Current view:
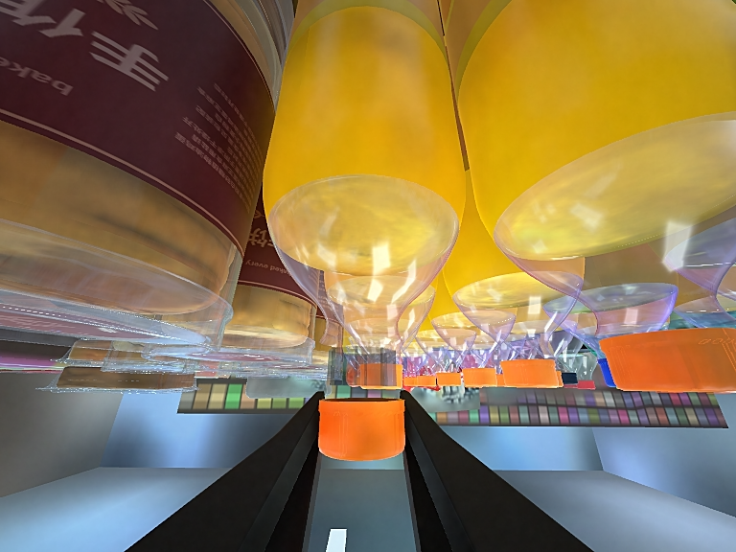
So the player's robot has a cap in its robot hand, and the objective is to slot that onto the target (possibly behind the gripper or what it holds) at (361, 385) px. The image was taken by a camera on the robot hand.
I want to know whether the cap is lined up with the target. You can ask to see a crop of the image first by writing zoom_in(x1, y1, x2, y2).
zoom_in(310, 360, 430, 480)
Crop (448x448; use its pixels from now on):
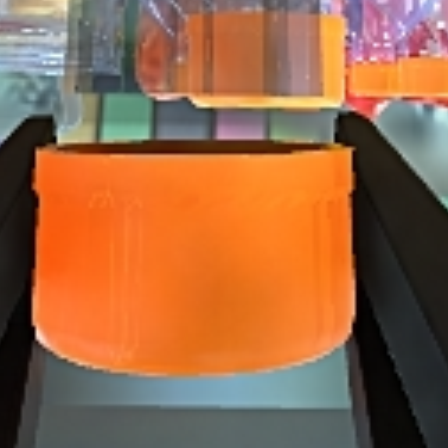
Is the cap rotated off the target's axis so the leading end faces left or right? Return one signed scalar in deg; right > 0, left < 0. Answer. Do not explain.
-1
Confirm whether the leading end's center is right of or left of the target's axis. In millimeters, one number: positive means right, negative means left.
0
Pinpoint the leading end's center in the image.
[194, 146]
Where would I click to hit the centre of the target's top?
[190, 95]
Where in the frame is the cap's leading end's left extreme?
[36, 147]
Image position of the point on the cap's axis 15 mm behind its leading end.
[194, 323]
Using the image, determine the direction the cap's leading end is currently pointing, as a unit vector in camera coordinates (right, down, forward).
[0.00, -0.92, 0.38]
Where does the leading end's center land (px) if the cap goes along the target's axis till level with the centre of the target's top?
[195, 95]
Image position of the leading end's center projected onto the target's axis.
[189, 147]
